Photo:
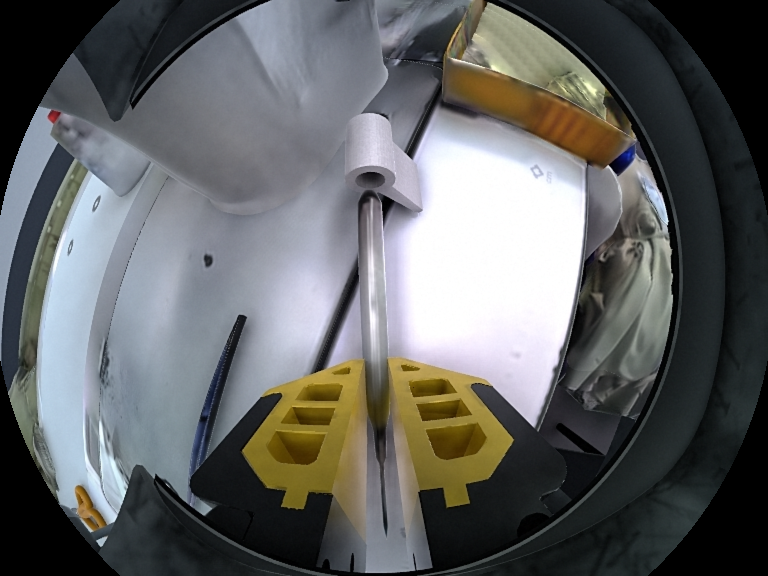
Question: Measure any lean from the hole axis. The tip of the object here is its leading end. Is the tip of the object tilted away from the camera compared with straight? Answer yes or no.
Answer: no

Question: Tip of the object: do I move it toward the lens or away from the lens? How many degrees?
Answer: Away from the lens, 4°

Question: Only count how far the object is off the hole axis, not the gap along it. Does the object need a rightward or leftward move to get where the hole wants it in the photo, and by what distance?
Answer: Rightward, 0.7 mm

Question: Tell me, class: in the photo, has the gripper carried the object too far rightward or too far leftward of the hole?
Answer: It has carried it too far leftward.

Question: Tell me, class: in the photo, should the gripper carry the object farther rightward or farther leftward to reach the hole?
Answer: It should carry it farther rightward.

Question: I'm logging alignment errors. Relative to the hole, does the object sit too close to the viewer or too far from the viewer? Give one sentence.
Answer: It sits too far from the viewer.

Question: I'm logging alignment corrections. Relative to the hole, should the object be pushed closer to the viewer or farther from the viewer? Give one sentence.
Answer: It should be pushed closer to the viewer.
